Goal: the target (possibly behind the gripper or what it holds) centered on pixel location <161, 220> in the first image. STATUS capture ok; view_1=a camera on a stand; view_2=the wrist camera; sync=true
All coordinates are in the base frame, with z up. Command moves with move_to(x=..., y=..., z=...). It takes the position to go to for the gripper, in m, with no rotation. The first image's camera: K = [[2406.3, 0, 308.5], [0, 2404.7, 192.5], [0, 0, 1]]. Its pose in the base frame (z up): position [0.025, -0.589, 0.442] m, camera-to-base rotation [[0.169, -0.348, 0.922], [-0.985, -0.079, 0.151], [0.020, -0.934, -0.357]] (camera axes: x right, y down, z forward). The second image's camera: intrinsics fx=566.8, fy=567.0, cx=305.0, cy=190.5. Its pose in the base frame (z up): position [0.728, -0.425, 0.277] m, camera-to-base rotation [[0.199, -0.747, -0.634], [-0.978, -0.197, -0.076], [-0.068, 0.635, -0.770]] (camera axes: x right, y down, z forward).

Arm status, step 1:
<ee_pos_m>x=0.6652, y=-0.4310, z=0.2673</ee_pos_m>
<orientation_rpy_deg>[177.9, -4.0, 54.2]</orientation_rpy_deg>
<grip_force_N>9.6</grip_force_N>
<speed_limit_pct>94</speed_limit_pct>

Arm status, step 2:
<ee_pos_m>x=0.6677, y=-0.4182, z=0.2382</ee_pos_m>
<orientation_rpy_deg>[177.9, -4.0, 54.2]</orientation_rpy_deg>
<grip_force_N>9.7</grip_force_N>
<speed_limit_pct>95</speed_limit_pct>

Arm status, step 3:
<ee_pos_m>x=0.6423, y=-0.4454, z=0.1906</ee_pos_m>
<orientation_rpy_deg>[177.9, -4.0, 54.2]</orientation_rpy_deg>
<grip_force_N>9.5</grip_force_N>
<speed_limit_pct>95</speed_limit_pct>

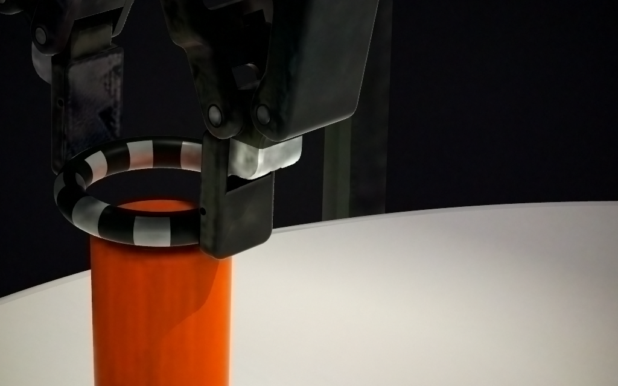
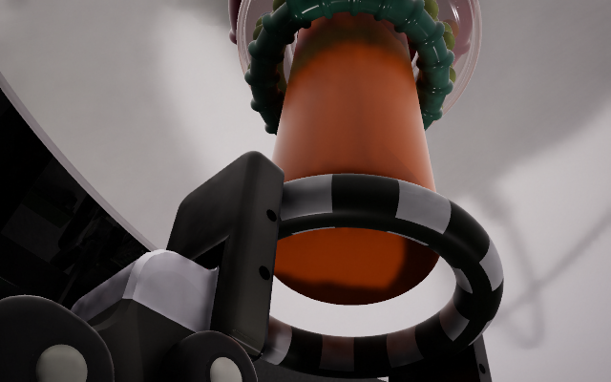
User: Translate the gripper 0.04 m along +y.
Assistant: move_to(x=0.6423, y=-0.4054, z=0.1906)

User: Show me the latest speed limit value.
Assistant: 95%

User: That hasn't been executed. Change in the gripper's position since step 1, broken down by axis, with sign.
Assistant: x=-0.0229, y=-0.0144, z=-0.0767
